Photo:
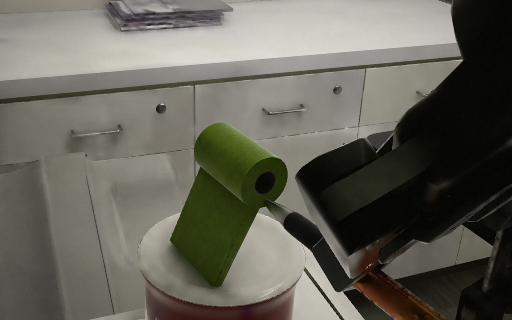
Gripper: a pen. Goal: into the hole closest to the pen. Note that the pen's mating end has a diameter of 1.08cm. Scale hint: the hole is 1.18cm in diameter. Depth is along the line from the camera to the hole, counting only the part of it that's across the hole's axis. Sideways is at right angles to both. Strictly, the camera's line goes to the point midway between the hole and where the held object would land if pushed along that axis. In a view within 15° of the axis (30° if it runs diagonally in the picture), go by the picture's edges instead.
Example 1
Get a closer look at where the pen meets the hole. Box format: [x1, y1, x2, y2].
[240, 140, 350, 250]
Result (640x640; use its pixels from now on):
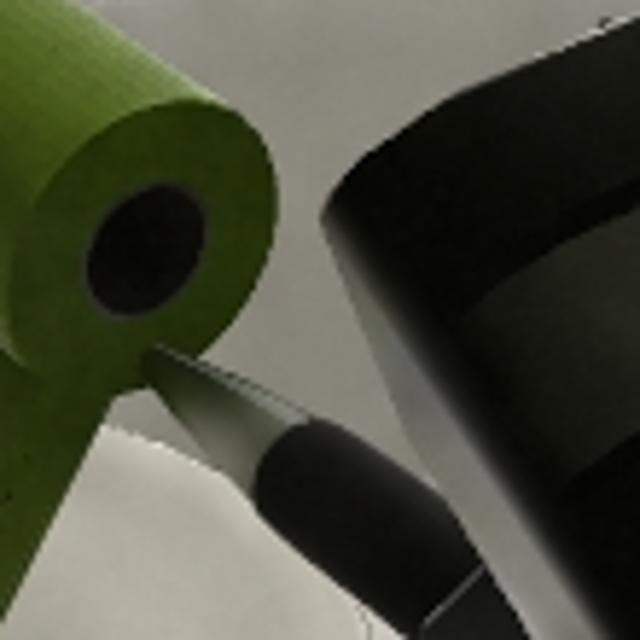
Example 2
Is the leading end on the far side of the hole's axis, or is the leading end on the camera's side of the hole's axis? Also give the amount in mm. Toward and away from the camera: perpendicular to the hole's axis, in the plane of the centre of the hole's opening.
7 mm to the far side
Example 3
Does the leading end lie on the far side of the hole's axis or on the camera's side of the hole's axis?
Far side
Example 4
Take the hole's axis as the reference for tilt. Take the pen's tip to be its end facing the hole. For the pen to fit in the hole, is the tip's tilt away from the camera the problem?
No
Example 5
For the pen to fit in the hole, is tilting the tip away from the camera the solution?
Yes
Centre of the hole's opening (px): (146, 250)
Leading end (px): (152, 359)
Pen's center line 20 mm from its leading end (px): (304, 475)
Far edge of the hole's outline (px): (185, 281)
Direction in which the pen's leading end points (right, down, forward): [-0.60, -0.42, 0.69]
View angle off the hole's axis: 45°
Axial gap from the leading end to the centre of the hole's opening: 2 mm
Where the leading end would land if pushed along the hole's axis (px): (141, 350)
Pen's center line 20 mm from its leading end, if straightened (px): (293, 471)
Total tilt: 4°
